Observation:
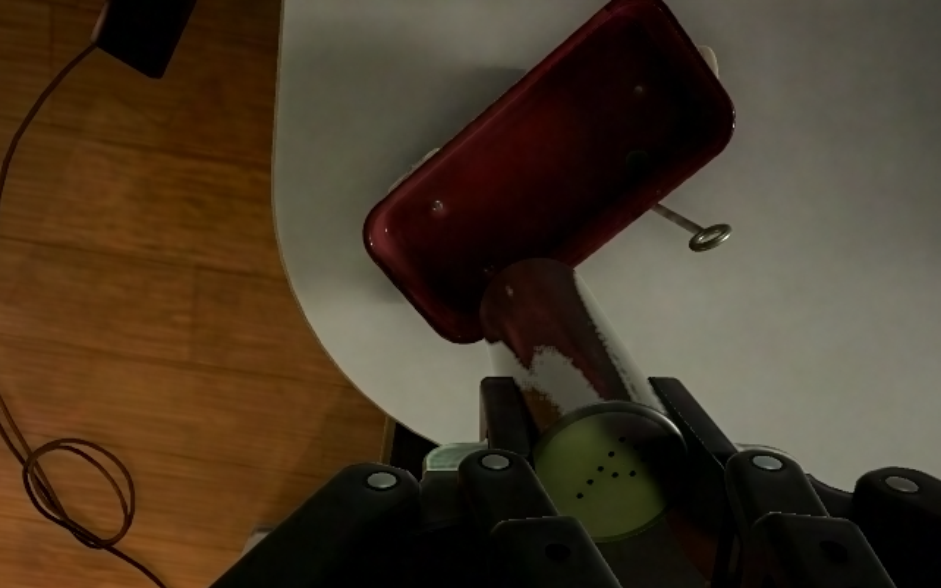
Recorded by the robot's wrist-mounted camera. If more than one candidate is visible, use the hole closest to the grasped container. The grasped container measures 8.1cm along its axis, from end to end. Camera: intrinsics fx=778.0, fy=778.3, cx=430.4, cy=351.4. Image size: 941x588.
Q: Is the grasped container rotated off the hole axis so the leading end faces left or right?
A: Left
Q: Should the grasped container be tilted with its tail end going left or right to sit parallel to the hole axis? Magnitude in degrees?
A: Left, 4 degrees
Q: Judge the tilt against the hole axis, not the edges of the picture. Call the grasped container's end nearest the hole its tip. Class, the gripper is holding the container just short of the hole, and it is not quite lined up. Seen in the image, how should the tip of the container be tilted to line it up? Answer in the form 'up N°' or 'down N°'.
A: down 7°
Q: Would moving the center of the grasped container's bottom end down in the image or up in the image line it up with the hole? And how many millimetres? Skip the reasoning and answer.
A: Up, 34.9 mm
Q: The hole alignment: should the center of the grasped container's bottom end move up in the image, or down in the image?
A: Up
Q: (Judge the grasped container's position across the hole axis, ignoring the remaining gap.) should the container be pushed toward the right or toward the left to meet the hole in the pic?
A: toward the right
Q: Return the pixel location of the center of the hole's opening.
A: [544, 181]
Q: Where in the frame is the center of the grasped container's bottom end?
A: [535, 310]
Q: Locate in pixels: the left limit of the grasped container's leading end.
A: [479, 311]
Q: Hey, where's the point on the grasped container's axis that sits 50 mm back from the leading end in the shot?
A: [572, 395]
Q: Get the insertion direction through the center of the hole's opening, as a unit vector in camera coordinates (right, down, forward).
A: [0.02, -0.32, 0.95]
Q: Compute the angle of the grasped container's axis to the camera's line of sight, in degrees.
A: 24 degrees
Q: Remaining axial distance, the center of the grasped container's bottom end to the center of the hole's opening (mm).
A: Unclear when looking along the axis: about 0 to 14 mm. A side view would settle it.
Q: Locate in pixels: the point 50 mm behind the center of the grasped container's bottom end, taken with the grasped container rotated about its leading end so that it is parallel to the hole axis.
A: [558, 371]
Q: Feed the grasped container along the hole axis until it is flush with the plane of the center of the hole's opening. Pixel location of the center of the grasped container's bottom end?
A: [533, 305]
